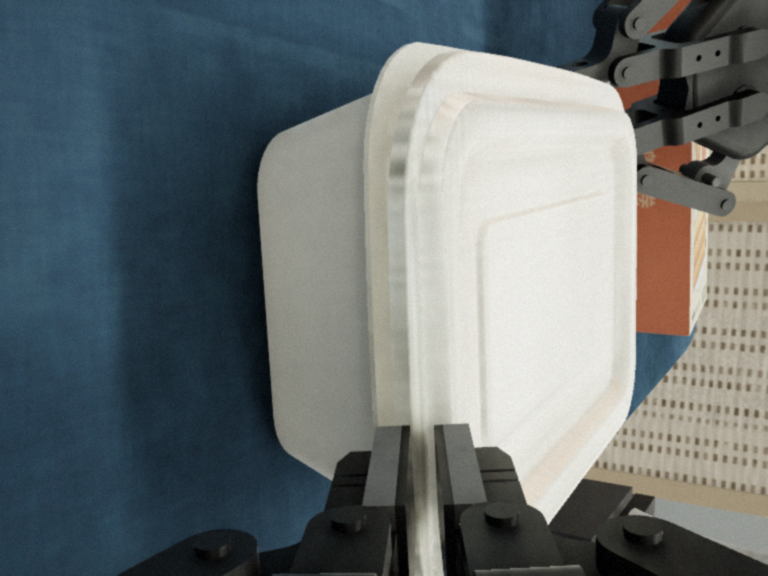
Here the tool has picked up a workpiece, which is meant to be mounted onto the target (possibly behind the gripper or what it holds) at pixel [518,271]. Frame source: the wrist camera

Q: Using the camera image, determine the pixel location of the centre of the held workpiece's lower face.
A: [545, 296]

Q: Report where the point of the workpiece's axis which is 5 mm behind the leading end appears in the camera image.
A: [562, 297]

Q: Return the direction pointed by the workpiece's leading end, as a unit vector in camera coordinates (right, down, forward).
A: [-0.87, -0.05, 0.49]

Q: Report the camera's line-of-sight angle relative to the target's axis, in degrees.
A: 71

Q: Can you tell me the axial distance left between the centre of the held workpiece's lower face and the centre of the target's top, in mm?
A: 12.7

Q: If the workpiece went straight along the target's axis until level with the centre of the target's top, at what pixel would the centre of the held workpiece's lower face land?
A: [504, 294]

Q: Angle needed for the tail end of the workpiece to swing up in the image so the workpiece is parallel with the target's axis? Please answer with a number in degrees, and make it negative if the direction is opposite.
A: 0

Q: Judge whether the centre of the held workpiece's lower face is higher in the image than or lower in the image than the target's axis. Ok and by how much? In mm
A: 7.2 mm lower

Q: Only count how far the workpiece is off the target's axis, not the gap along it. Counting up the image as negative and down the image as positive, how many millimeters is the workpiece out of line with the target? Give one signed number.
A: +7.2 mm

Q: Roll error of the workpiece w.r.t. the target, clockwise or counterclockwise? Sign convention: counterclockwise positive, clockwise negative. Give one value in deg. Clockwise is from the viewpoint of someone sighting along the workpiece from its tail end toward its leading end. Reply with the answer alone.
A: 0

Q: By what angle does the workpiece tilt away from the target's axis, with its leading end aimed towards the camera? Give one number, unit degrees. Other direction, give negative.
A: -1

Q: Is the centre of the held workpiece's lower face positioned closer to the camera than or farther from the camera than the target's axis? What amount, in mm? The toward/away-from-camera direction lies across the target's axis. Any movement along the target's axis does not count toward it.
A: 11.0 mm closer

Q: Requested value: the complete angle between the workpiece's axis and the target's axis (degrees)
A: 1

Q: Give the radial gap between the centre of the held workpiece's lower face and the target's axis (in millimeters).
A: 13.1
